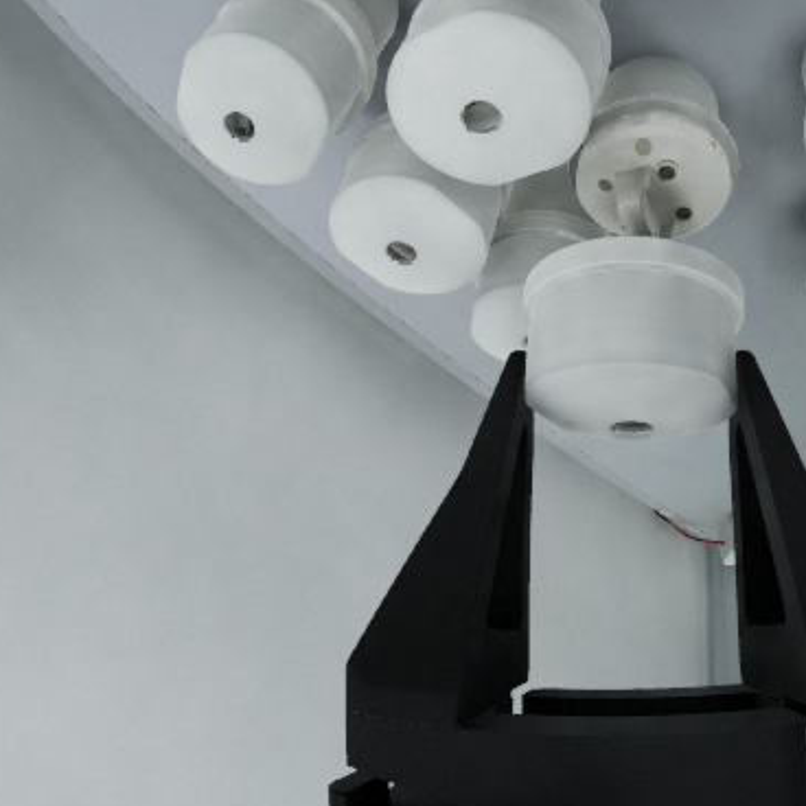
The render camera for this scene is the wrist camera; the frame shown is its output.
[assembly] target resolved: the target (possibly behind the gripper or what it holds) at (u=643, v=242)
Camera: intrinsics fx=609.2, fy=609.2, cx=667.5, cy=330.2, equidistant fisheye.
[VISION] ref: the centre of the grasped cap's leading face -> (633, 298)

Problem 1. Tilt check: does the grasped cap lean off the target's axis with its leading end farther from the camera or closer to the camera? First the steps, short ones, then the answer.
If it were straight, the grasped cap would be seen about 51° from end-on
It's seen about 60° from end-on
Its tail end leans 60 - 51 = 9° farther from the camera, so its leading end points closer to the camera
Final answer: closer
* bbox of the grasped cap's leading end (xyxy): [524, 235, 743, 345]
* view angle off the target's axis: 46°
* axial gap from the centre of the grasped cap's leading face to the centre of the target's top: 20.3 mm
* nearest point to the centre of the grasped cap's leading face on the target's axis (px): (642, 305)
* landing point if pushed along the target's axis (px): (636, 236)
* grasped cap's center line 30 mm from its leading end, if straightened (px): (630, 414)
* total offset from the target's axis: 3.0 mm
